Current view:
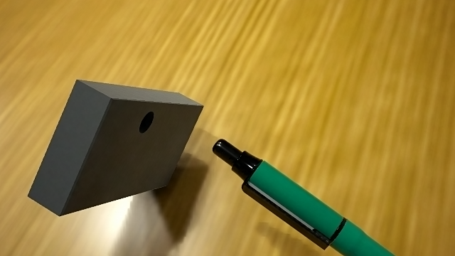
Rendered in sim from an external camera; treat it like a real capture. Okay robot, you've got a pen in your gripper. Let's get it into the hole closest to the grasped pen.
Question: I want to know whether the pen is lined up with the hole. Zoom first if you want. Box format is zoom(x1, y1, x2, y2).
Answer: zoom(120, 0, 310, 190)
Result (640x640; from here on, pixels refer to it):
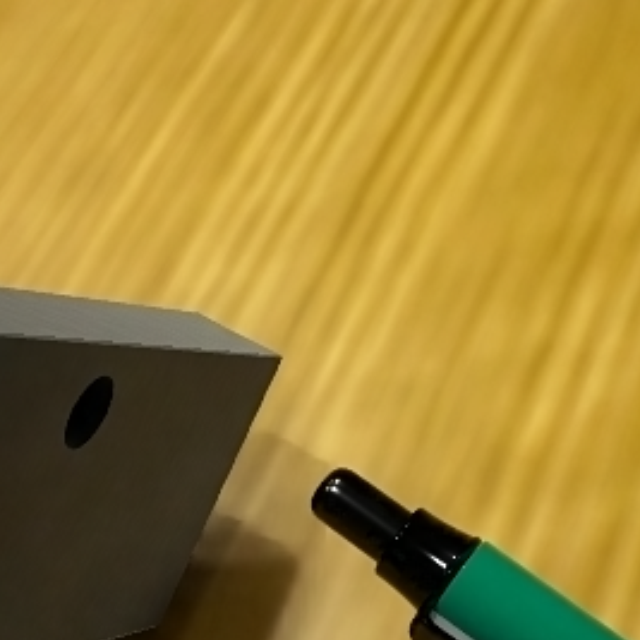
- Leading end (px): (321, 485)
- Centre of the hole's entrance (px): (89, 412)
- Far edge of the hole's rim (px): (103, 419)
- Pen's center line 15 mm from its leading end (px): (430, 563)
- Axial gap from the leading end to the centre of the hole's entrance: 30 mm
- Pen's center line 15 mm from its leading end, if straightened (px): (438, 547)
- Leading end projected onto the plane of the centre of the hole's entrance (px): (102, 368)
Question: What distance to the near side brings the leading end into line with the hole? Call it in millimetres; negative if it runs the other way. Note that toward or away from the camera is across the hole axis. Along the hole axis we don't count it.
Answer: -3
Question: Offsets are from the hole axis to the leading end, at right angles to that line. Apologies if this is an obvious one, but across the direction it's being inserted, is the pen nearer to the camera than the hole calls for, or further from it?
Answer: nearer
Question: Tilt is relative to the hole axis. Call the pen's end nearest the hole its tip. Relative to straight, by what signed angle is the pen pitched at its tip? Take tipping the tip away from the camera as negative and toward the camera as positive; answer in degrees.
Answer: +7°
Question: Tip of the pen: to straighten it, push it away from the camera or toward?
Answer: Away
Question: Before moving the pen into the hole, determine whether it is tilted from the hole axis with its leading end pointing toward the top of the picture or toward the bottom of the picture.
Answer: Up
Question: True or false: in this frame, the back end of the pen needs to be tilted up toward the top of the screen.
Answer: True
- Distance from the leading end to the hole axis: 6 mm
